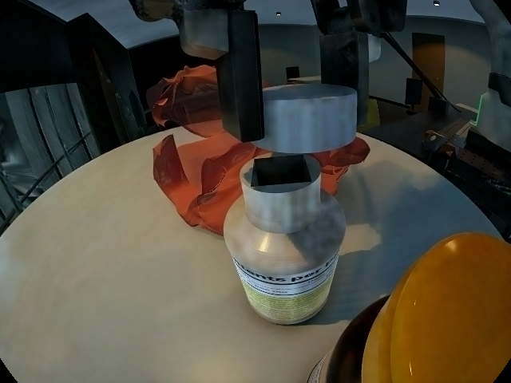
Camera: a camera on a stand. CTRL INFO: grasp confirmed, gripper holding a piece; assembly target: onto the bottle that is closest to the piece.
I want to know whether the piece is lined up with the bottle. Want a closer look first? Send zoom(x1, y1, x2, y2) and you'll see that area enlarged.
zoom(190, 10, 410, 230)
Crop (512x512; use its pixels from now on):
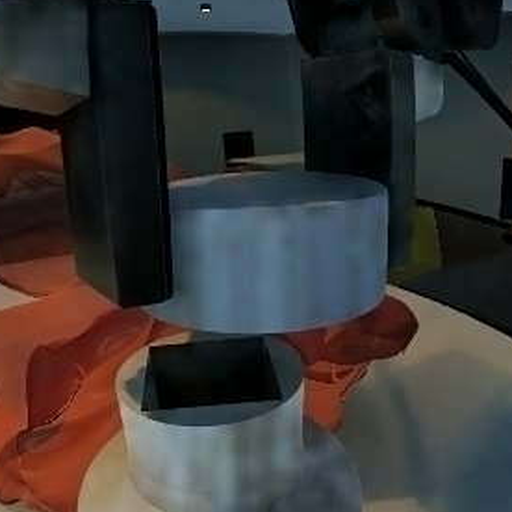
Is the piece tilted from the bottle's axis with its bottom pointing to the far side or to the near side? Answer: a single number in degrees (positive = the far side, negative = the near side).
-1.4
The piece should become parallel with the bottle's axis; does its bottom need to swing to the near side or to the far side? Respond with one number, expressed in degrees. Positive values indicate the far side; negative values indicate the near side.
1.4
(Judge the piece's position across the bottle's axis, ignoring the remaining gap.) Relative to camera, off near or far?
Far
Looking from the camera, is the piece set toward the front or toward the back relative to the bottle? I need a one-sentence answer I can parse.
It is set toward the back.
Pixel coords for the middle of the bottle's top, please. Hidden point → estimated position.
(208, 369)
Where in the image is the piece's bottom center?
(260, 281)
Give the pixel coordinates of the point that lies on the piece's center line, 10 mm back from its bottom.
(256, 220)
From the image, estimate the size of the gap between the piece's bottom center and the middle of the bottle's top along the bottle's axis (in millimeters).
12.8
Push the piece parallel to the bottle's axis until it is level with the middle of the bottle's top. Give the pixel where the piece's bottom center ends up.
(263, 353)
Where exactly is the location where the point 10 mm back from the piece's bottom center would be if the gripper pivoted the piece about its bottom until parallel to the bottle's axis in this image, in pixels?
(257, 220)
